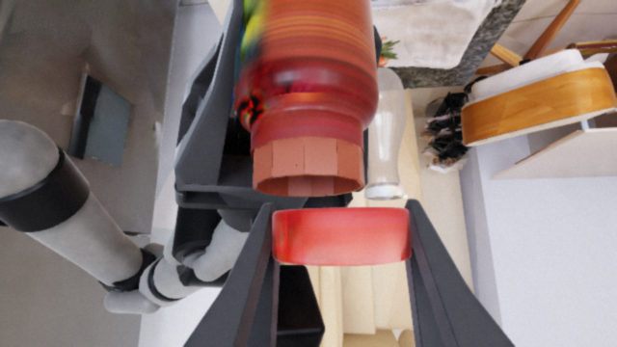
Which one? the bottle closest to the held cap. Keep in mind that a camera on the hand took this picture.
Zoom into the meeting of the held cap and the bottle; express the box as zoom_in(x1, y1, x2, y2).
zoom_in(240, 57, 530, 347)
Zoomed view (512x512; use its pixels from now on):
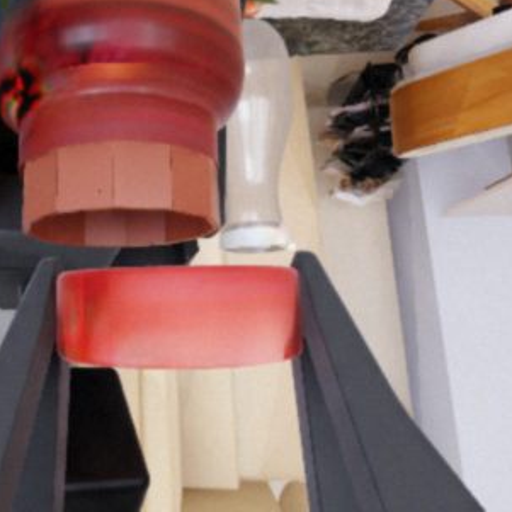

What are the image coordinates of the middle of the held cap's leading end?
(175,270)

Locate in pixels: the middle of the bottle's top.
(120,231)

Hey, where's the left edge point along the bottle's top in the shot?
(23,232)

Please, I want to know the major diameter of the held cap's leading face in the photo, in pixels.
240

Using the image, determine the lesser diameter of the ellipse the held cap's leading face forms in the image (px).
8

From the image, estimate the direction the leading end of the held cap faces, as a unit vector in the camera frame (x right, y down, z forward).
[-0.02, -0.99, 0.15]

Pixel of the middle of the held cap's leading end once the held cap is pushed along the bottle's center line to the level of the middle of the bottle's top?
(173,227)

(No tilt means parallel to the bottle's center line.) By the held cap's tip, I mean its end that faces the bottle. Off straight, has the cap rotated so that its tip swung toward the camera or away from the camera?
Toward the camera

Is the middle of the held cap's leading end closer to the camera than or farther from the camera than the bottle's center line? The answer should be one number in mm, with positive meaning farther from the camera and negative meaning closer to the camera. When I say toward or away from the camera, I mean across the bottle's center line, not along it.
-2

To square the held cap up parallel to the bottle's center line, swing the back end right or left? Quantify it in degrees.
0°
